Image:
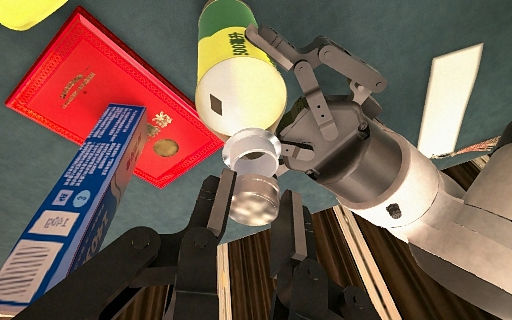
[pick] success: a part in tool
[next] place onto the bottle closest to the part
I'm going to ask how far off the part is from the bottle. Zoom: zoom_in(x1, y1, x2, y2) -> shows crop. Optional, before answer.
zoom_in(200, 110, 320, 230)
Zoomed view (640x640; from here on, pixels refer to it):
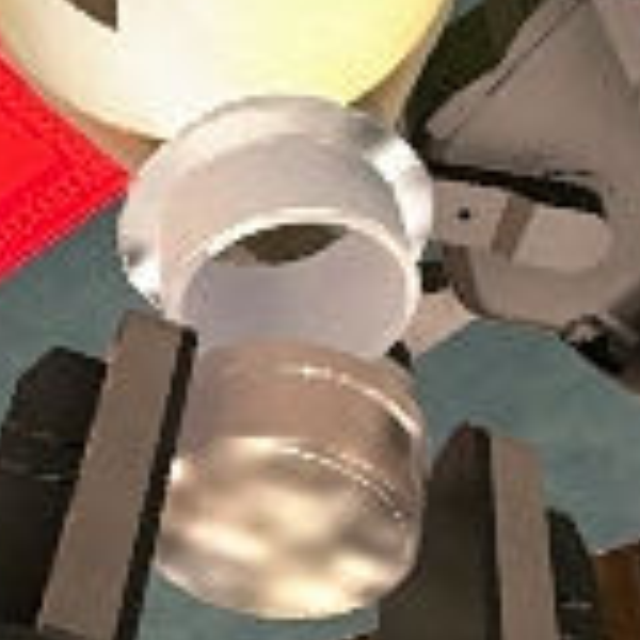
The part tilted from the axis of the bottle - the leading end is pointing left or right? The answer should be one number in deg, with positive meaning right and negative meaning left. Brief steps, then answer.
Leading end at (287, 438)
10 mm back along its center line: (277, 518)
If it were straight, that would be at (301, 520)
The difference has a component of 23.3 px left
At about 10.65 px/mm, that's 23.3 / 10.65 = 2.2 mm
Its rear end leans asin(2.2 / 10) = 13° that way, so its leading end points right
Answer: 13
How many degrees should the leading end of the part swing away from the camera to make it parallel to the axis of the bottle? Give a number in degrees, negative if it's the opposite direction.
-4
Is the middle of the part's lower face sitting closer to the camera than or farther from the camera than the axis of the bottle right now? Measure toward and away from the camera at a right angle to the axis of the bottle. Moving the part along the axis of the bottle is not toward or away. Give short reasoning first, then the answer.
Leading end at (287, 438), bottle at (293, 308)
Gap along the axis ≈ 5.4 mm
Pushed straight on, it lands at (280, 397)
Its miss has a component of 85.1 px farther from the camera
Scale that way ≈ 6.77 px/mm
Offset = 85.1 / 6.77 = 12.6 mm
Answer: Farther
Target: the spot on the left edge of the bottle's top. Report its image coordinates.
(164, 331)
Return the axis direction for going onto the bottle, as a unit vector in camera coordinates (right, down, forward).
[-0.14, -0.69, 0.71]
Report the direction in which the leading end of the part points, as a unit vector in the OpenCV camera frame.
[0.09, -0.67, 0.74]
